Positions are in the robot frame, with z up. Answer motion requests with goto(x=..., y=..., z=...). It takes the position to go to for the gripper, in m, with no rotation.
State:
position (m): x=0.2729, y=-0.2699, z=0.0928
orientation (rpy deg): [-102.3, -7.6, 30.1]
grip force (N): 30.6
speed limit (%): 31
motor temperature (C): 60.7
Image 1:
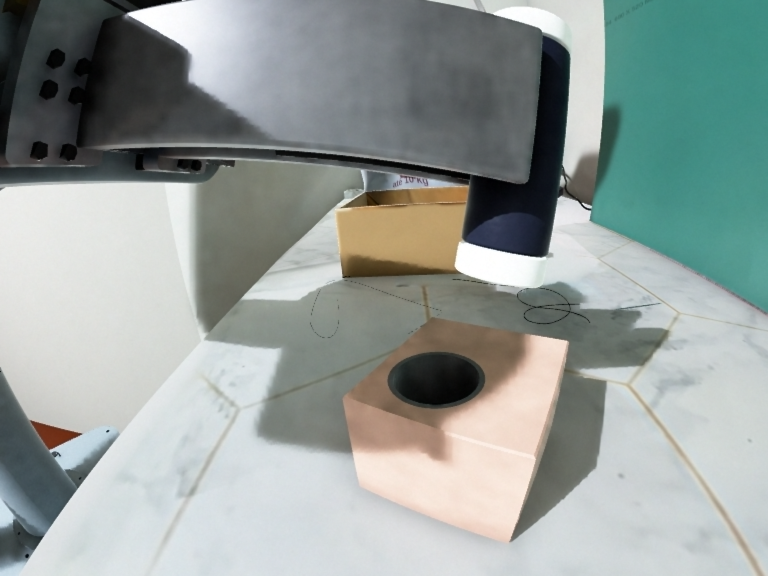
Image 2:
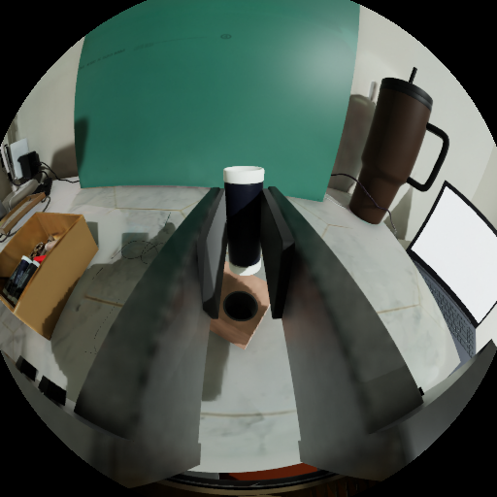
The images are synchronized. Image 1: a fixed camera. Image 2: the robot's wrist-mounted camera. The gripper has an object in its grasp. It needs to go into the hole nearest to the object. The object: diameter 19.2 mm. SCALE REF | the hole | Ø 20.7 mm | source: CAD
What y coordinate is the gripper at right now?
-0.2699

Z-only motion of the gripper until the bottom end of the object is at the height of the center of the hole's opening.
goto(x=0.2729, y=-0.2699, z=0.0681)

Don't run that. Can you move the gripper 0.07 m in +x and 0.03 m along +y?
goto(x=0.3429, y=-0.2399, z=0.0928)
